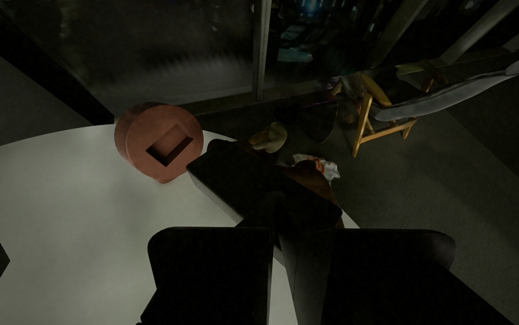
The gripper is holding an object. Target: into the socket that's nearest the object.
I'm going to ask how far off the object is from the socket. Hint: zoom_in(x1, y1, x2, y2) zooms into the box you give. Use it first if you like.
zoom_in(110, 40, 310, 240)
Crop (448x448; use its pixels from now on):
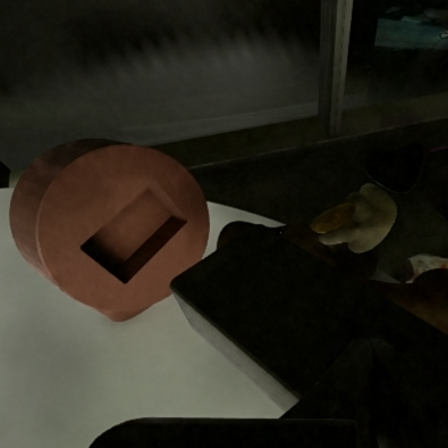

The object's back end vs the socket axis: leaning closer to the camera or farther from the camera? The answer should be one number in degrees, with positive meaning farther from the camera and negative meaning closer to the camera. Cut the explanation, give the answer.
5

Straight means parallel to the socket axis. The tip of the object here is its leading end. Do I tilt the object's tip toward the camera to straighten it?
No.

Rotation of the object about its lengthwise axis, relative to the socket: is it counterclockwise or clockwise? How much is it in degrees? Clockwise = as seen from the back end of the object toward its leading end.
Clockwise, 12°

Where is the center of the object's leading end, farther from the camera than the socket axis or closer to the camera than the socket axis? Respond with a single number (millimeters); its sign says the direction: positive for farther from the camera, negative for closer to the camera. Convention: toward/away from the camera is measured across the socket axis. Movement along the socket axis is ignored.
5.2

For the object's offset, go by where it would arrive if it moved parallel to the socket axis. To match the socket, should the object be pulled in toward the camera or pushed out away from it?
Pulled in

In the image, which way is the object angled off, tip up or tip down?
Tip up

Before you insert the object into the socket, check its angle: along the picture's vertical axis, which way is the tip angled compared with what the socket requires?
Up

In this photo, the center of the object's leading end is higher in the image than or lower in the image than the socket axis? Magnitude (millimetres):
Lower, 1.7 mm

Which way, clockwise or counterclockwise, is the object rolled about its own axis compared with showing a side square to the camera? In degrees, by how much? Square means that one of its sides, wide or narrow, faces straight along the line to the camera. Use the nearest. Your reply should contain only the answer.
Clockwise, 23°

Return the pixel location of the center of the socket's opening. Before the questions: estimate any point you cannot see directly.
[139, 232]

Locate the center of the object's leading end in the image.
[223, 272]

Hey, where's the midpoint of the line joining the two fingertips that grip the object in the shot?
[365, 354]

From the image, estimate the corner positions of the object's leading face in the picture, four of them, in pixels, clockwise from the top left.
[166, 280], [256, 221], [266, 267], [190, 324]

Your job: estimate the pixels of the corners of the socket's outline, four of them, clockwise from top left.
[78, 247], [155, 179], [188, 220], [125, 284]

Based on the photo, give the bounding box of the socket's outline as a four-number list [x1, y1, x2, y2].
[78, 179, 188, 284]

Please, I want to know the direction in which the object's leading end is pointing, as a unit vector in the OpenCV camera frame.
[-0.77, -0.47, 0.44]

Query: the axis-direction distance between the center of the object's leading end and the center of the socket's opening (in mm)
65.3 mm

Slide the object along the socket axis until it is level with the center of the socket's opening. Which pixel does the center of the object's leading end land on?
[146, 239]
